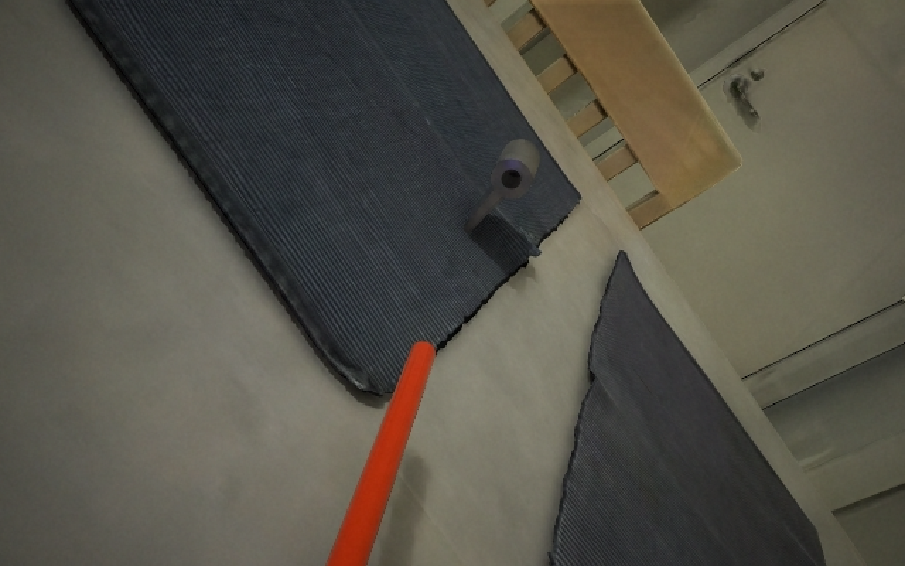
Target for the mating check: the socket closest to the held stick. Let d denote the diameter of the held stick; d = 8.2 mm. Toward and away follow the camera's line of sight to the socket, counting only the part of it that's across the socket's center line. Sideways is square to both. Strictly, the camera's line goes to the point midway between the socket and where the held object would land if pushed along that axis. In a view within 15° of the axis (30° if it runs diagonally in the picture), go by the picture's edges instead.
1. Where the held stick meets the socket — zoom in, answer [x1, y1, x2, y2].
[330, 120, 670, 460]
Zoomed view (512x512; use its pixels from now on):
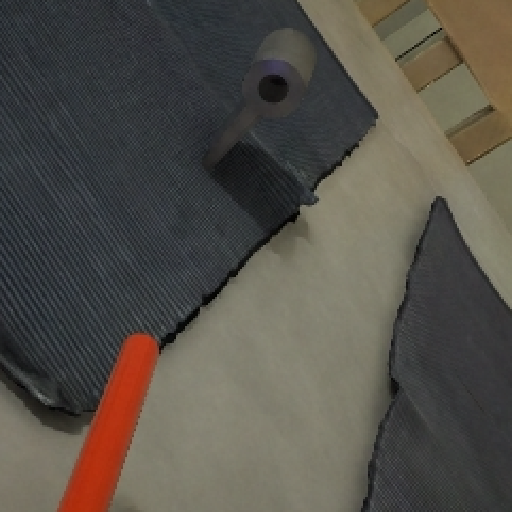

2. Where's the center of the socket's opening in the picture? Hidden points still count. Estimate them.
(273, 88)

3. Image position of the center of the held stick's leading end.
(141, 349)

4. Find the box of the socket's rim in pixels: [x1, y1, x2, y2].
[258, 74, 288, 103]

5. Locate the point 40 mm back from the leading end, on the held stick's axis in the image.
(102, 457)

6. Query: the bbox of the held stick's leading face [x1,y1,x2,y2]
[122, 332, 160, 365]

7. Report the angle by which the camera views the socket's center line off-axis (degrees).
19°

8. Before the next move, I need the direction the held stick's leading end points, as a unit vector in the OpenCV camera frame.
[0.14, -0.40, 0.90]

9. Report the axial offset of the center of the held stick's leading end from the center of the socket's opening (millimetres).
164.3 mm

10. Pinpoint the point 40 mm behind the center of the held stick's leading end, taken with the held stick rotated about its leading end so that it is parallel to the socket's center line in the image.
(88, 461)

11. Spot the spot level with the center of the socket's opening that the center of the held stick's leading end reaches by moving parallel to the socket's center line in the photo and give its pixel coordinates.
(255, 106)

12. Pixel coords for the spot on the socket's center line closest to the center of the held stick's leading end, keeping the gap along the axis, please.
(167, 324)

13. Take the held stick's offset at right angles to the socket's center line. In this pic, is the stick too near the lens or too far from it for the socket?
Too far

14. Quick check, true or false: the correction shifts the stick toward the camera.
True

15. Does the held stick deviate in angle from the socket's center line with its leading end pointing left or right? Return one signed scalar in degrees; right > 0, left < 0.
-3

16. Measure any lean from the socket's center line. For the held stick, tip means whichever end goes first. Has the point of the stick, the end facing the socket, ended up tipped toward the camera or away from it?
Away from it

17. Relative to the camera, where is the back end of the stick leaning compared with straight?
Toward the camera
